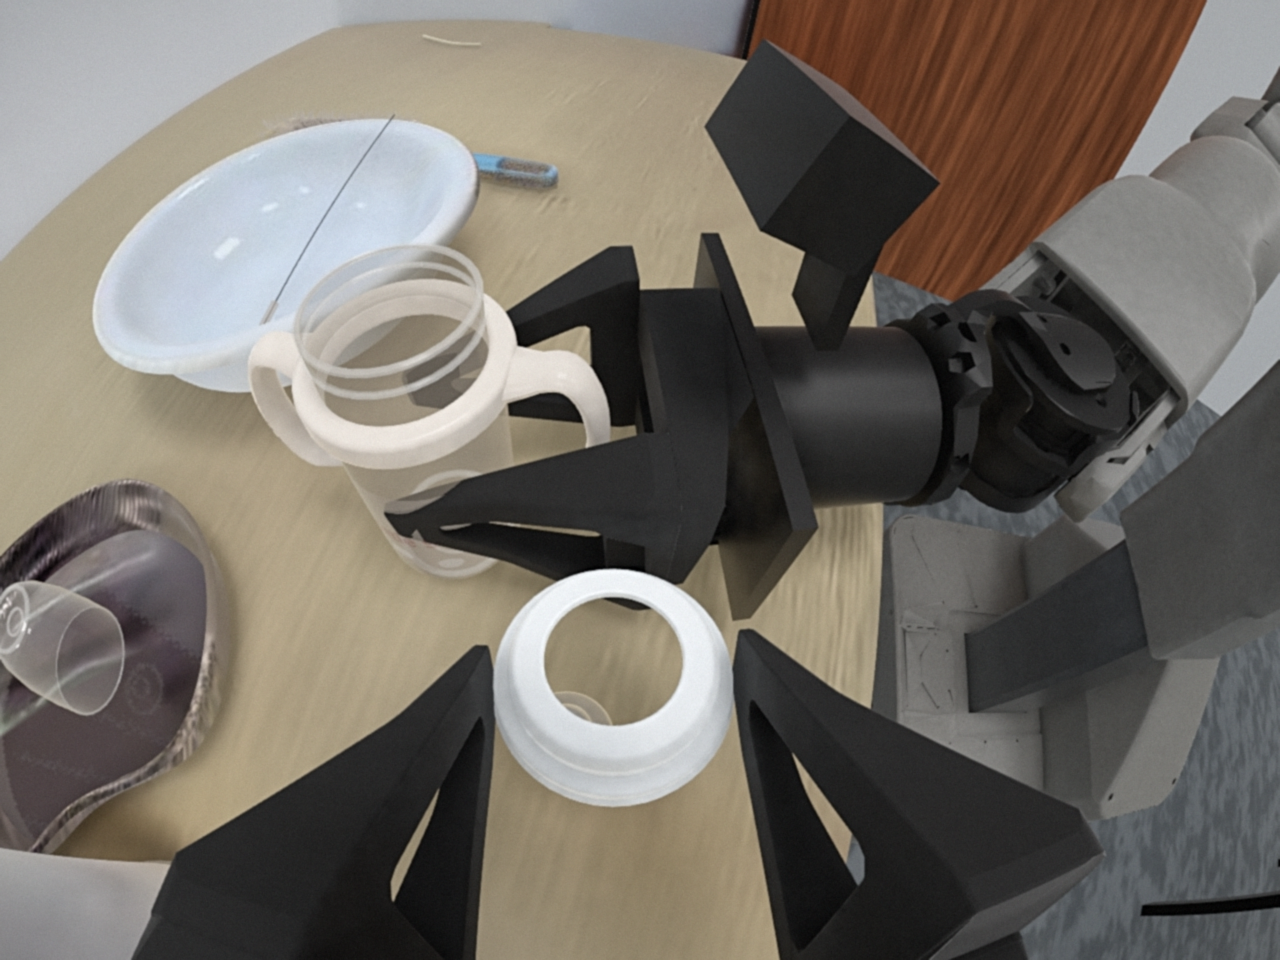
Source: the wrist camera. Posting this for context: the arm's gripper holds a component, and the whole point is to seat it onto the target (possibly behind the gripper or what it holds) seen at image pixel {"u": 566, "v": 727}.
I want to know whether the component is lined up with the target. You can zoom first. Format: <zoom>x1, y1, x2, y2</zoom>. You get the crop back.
<zoom>470, 500, 810, 840</zoom>
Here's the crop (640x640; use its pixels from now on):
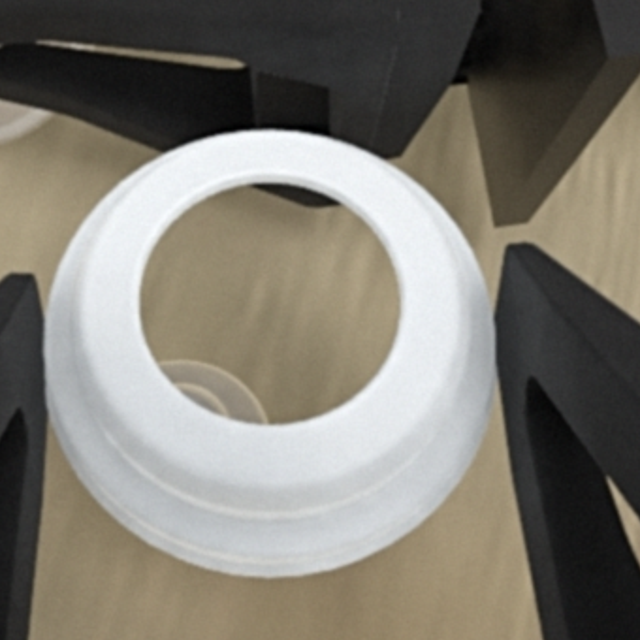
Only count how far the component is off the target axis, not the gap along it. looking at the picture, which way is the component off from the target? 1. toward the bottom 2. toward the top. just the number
2
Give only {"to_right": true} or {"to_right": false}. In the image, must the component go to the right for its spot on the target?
{"to_right": false}
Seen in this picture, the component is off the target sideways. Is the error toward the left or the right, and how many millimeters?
Toward the right, 9.9 mm
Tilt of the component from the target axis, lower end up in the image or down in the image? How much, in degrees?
Down, 4 degrees
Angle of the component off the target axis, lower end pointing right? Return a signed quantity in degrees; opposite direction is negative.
4
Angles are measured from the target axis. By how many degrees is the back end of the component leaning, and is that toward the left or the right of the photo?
4°, toward the left.
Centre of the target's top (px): (181, 428)
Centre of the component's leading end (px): (269, 355)
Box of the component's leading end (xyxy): [46, 153, 492, 577]
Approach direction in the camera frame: [-0.12, 0.52, 0.85]
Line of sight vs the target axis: 6 degrees
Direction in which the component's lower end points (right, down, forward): [-0.05, 0.58, 0.81]
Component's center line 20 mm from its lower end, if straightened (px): (284, 319)
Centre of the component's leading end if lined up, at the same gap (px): (180, 421)
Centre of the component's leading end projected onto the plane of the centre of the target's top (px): (264, 365)
